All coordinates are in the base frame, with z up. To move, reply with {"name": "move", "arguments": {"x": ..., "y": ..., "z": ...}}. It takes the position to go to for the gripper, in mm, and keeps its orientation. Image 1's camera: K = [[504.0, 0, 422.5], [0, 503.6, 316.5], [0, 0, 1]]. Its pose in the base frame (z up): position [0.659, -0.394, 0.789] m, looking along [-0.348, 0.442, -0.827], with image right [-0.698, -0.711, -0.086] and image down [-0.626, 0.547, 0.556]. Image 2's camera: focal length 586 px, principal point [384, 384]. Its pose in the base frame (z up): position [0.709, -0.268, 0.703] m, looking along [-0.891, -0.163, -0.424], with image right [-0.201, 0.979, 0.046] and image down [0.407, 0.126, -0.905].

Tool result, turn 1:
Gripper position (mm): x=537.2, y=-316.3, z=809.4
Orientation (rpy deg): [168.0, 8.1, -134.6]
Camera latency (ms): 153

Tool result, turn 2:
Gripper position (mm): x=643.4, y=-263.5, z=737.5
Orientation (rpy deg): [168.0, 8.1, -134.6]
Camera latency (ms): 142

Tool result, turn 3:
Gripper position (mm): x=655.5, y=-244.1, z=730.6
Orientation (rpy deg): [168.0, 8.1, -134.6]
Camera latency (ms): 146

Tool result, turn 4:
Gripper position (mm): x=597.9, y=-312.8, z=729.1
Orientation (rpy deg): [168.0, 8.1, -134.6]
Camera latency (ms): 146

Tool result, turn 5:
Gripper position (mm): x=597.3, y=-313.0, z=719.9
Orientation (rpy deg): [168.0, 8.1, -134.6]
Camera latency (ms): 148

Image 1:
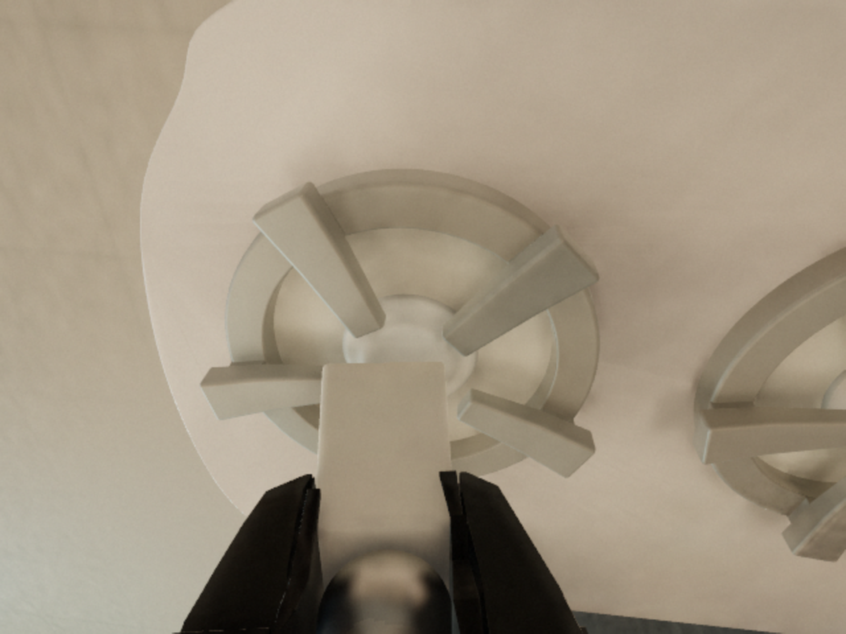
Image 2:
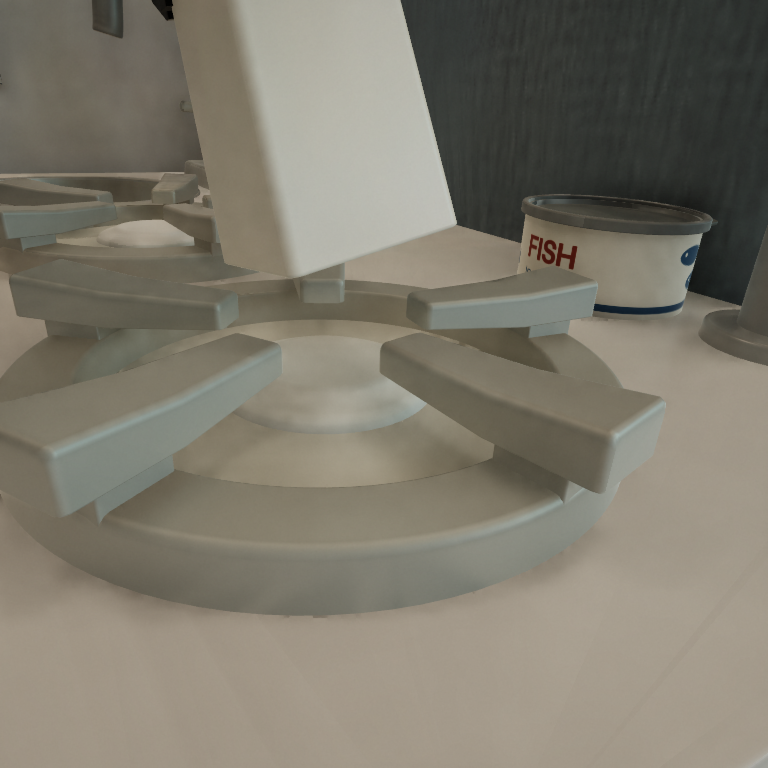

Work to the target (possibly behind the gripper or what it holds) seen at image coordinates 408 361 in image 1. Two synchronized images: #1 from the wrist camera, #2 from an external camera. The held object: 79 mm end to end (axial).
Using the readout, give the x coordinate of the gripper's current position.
597.3 mm
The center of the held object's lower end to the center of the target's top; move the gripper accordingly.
{"name": "move", "arguments": {"x": 594.1, "y": -315.7, "z": 693.6}}
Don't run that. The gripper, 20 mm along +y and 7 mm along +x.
{"name": "move", "arguments": {"x": 604.3, "y": -293.0, "z": 719.9}}
